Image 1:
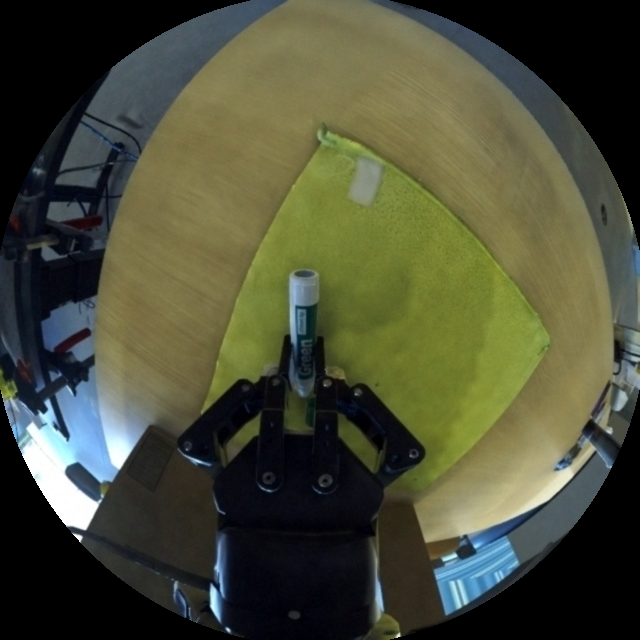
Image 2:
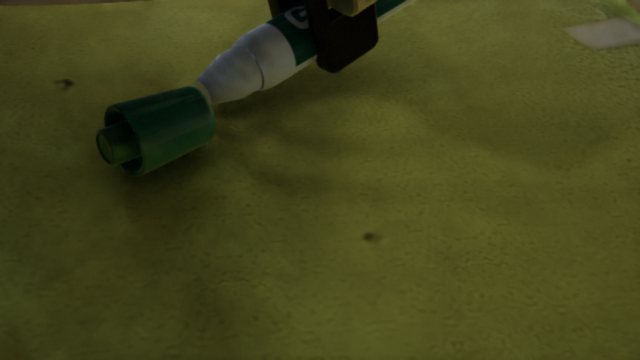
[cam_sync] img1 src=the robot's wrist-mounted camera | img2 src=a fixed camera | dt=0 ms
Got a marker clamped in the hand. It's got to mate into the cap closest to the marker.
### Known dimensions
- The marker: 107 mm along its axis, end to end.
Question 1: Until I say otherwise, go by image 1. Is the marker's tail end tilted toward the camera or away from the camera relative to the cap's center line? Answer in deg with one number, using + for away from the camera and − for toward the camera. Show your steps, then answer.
Leading end at x=303, y=393
50 mm back along its center line: x=303, y=349
If it were straight, that would be at x=303, y=341
The difference has a component of 6.5 px toward the camera
At about 0.58 px/mm, that's 6.5 / 0.58 = 11.2 mm
Its tail end leans asin(11.2 / 50) = 13° that way, so its leading end points away from the camera
Answer: -13

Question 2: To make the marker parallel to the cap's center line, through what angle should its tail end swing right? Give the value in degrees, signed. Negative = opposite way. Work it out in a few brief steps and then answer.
Leading end at x=303, y=393
50 mm back along its center line: x=303, y=349
If it were straight, that would be at x=303, y=341
The difference has a component of 0.4 px right
At about 1.35 px/mm, that's 0.4 / 1.35 = 0.3 mm
Its tail end leans asin(0.3 / 50) = 0° that way
Answer: 0

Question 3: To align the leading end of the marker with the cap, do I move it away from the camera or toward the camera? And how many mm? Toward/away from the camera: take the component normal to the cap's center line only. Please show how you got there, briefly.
Image 1: leading end at x=303, y=393, cap at x=315, y=402
Image 2: leading end at x=202, y=93, cap at x=198, y=114
Let g be the gap along the axis, d the offset away from image 1's camera, and s the offset to the right in image 1
s ≈ -10.2 mm
In image 1 it looks 7.5 mm out along the axis: 0.77 g + 0.64 d + 0.02 s = 7.5
In image 2 it looks 3.3 mm out along the axis: 0.88 g - 0.3 d + 0.37 s = 3.3
Solving: g = 8.6 mm, d = 1.7 mm
Answer: Toward, 1.7 mm
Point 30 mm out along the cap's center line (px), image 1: x=316, y=374
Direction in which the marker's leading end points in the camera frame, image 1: [-0.04, 0.85, 0.53]
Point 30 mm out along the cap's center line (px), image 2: x=282, y=83
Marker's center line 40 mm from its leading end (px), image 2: x=306, y=33
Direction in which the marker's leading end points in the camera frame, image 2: [-0.74, 0.52, -0.43]
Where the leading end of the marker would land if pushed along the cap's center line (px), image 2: x=177, y=101
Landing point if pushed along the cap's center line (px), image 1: x=303, y=401
